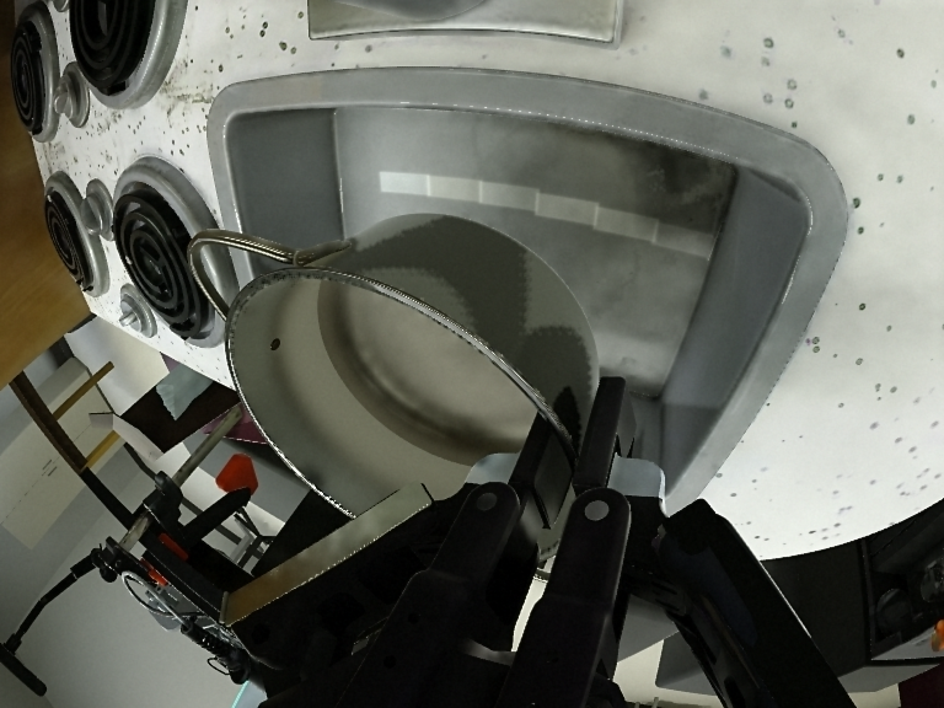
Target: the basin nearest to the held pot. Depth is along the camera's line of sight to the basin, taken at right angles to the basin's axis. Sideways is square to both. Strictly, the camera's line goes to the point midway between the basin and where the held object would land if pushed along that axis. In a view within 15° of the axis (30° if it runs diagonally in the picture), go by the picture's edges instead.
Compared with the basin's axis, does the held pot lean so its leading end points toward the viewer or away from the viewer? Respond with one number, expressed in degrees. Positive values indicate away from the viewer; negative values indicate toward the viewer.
-1

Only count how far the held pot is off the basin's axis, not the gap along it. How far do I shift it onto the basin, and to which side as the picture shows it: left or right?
8.4 mm to the left

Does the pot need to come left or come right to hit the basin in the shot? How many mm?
Left, 8.4 mm

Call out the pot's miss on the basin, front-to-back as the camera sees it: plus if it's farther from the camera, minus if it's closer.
+7.5 mm
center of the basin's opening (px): (449, 318)
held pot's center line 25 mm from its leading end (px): (428, 383)
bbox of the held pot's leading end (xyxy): [351, 223, 584, 434]
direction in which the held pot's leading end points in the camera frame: [0.38, -0.59, 0.71]
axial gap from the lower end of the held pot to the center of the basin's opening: 1.4 mm
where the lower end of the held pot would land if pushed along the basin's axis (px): (458, 341)
